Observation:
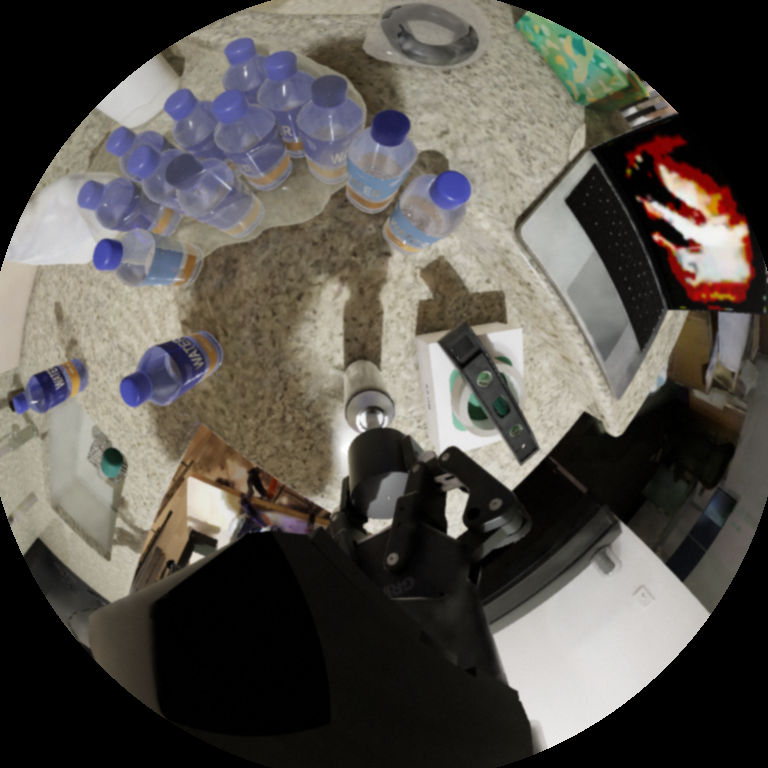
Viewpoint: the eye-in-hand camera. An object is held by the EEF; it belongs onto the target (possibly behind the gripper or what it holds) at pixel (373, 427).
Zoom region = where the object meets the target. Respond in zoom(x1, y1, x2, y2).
zoom(320, 390, 420, 490)
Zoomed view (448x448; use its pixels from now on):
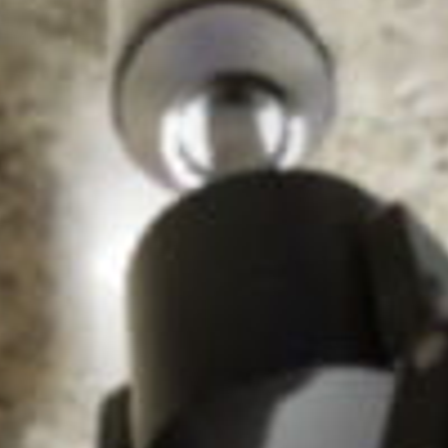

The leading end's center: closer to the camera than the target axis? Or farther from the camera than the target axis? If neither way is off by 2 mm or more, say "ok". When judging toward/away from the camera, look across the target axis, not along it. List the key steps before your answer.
Leading end at (268, 283), target at (240, 166)
Gap along the axis ≈ 33.6 mm
Pushed straight on, it lands at (247, 195)
Its miss has a component of 30.1 px farther from the camera
Scale that way ≈ 4.4 px/mm
Offset = 30.1 / 4.4 = 6.8 mm
=> Farther

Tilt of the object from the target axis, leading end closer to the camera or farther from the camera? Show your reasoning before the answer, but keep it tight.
If it were straight, the object would be seen about 33° from end-on
It's seen about 41° from end-on
Its tail end leans 41 - 33 = 8° farther from the camera, so its leading end points closer to the camera
=> Closer

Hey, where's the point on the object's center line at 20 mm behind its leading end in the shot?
(284, 361)

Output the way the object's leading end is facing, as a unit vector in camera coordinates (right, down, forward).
[-0.14, -0.44, 0.89]

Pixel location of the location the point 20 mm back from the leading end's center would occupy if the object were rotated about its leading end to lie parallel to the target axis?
(284, 347)
